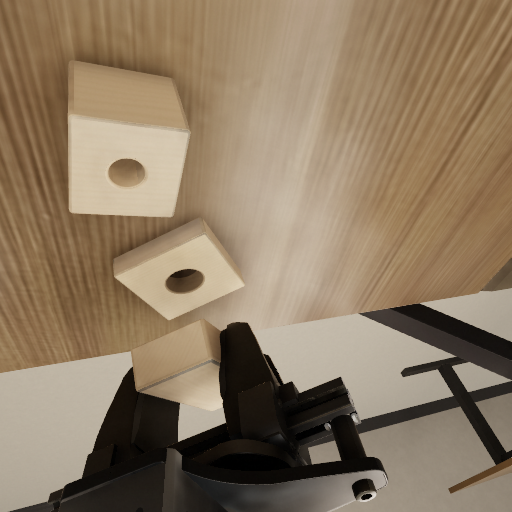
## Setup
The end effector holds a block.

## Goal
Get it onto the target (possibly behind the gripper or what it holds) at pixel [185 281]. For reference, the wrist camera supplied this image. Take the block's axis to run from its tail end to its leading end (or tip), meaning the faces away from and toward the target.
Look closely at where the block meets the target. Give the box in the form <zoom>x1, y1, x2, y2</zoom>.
<zoom>60, 160, 300, 400</zoom>
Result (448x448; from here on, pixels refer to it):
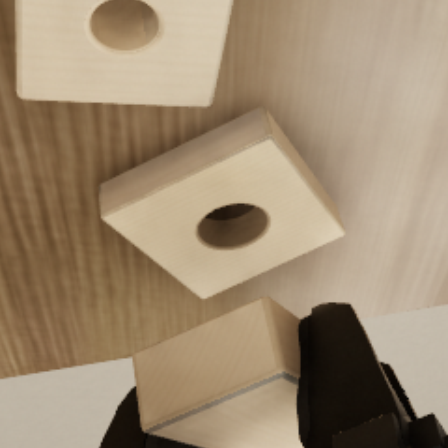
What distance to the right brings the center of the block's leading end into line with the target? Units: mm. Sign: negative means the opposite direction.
-0.8
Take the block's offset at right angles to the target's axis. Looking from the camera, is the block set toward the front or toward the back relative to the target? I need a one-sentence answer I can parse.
It is set toward the back.
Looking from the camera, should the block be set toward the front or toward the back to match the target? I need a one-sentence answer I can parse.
It should be set toward the front.
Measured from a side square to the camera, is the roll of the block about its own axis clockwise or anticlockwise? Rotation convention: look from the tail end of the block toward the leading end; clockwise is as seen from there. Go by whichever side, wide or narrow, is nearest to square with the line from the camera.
Anticlockwise
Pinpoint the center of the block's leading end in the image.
(266, 360)
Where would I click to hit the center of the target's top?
(233, 227)
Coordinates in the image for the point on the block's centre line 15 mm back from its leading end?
(282, 425)
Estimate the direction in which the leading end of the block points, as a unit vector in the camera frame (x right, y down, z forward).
[-0.30, -0.79, 0.54]
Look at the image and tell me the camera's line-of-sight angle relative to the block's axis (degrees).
68°
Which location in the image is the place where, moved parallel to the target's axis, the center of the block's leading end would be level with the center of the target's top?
(239, 238)
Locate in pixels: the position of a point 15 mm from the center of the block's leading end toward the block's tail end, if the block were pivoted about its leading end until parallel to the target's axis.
(280, 423)
